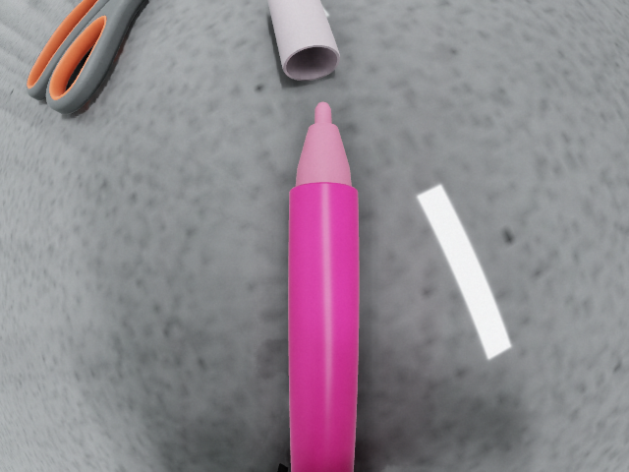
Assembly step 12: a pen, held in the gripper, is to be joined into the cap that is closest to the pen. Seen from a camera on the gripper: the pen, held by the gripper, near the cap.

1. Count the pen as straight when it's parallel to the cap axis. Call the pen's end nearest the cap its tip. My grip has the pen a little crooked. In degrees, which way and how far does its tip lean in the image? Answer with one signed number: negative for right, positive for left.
-12°

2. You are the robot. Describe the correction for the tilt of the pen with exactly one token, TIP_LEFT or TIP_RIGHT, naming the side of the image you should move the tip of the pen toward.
TIP_LEFT

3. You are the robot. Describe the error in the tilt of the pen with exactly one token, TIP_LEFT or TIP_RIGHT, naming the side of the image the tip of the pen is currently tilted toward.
TIP_RIGHT

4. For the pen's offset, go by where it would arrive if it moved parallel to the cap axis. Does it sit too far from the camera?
No.

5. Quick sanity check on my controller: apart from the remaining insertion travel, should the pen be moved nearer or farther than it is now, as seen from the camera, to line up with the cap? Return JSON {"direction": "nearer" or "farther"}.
{"direction": "farther"}

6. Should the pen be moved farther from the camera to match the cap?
Yes
